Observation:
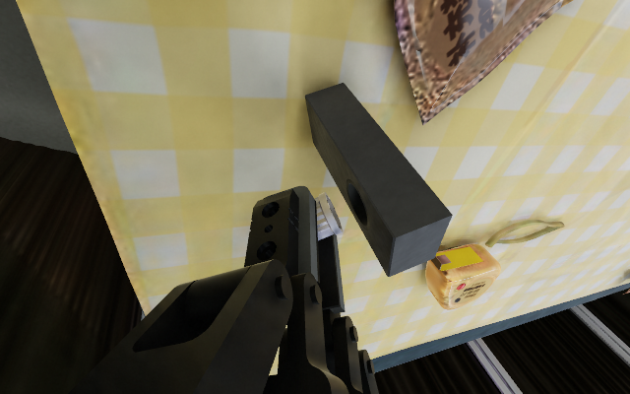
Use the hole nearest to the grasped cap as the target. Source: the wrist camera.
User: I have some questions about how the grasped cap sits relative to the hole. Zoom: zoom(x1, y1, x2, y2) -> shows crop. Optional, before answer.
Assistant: zoom(300, 160, 400, 260)
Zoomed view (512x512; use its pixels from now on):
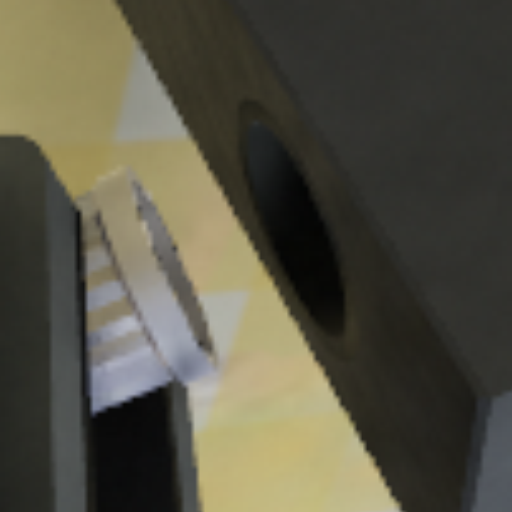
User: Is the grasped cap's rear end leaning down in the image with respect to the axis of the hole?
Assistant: yes
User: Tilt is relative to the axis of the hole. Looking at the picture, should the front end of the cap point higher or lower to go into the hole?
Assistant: lower
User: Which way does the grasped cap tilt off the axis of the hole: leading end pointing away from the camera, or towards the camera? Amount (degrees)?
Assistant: towards, 14.7°
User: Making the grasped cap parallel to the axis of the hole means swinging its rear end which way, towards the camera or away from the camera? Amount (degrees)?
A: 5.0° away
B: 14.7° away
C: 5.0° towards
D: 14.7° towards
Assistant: D
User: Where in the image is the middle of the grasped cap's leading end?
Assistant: (173, 267)
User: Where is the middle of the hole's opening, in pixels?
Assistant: (294, 230)
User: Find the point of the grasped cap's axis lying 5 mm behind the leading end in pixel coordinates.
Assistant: (113, 293)
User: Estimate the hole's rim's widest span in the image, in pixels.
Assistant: 232 px
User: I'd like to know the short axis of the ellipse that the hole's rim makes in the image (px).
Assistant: 55 px
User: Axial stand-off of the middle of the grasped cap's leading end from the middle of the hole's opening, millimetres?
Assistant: 10 mm
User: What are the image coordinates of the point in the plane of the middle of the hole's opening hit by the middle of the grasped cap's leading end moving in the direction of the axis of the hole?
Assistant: (296, 221)
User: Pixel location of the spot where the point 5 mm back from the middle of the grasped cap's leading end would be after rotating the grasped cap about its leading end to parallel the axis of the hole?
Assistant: (112, 290)
